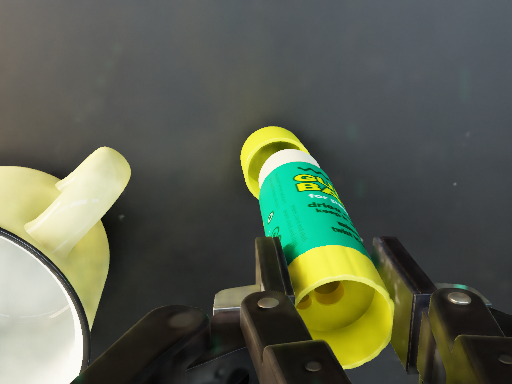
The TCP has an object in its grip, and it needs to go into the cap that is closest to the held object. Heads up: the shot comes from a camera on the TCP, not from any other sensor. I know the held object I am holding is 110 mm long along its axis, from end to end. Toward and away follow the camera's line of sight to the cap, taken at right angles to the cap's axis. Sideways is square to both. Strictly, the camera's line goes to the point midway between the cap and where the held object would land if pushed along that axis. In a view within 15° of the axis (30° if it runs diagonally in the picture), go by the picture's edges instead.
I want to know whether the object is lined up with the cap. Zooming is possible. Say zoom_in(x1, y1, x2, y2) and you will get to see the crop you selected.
zoom_in(180, 110, 370, 300)
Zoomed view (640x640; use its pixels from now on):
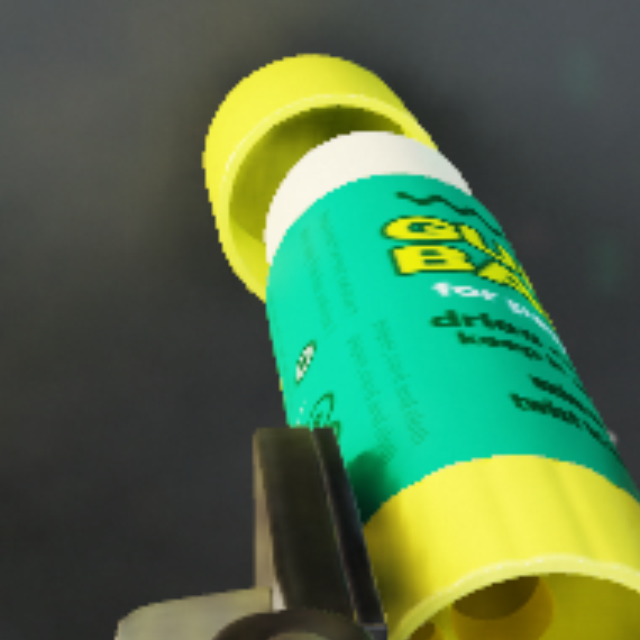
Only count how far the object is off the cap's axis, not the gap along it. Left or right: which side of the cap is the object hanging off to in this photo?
right
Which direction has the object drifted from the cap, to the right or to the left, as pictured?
It has drifted to the right.
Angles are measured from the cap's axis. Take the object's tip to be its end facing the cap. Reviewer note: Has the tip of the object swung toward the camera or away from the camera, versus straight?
The tip has swung 3.9° toward the camera.
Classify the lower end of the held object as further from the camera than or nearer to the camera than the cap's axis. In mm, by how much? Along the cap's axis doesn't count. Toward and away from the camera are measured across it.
2.8 mm further
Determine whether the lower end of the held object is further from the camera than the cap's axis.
yes
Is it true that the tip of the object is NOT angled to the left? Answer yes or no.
yes
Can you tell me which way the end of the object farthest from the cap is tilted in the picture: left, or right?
Left
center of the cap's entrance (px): (334, 209)
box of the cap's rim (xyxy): [228, 104, 440, 311]
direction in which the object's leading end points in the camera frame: [-0.07, -0.38, 0.92]
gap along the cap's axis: 2.0 mm
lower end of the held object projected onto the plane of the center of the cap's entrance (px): (364, 216)
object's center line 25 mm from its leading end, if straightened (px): (397, 278)
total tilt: 5.2°
